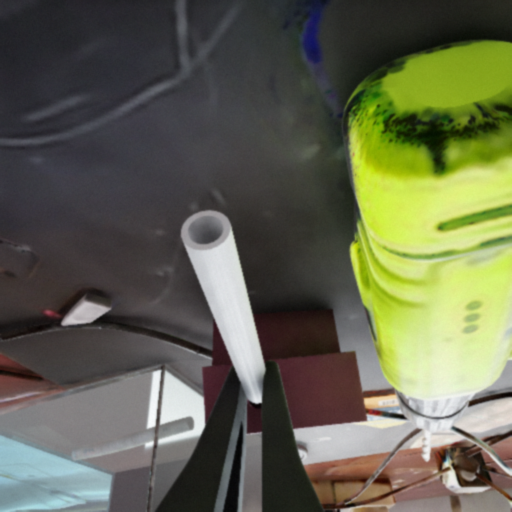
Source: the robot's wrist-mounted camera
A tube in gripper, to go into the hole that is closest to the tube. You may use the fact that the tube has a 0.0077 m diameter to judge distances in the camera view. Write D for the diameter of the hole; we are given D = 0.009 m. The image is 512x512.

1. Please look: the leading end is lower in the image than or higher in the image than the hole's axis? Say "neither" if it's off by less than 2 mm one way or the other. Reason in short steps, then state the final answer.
Leading end at (257, 390), hole at (258, 395)
Gap along the axis ≈ 26.0 mm
Pushed straight in, it lands at (259, 393)
Its miss has a component of 1.4 px toward the top of the picture
Scale that way ≈ 2.91 px/mm
Offset = 1.4 / 2.91 = 0.5 mm
So: neither
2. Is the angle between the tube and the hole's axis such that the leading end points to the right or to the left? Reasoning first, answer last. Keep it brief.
Leading end at (257, 390)
50 mm back along its center line: (233, 315)
If it were straight, that would be at (252, 377)
The difference has a component of 20.0 px to the left
At about 4.96 px/mm, that's 20.0 / 4.96 = 4.0 mm
Its back end leans asin(4.0 / 50) = 5° that way, so its leading end points to the right
So: right
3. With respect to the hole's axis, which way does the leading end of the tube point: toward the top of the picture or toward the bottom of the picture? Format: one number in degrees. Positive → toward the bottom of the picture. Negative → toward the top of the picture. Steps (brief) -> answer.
Leading end at (257, 390)
50 mm back along its center line: (233, 315)
If it were straight, that would be at (252, 377)
The difference has a component of 63.1 px toward the top of the picture
At about 5.02 px/mm, that's 63.1 / 5.02 = 12.6 mm
Its back end leans asin(12.6 / 50) = 15° that way, so its leading end points toward the bottom of the picture
So: 15
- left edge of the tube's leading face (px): (244, 390)
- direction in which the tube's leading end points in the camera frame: [0.10, 0.57, 0.82]
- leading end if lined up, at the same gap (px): (257, 392)
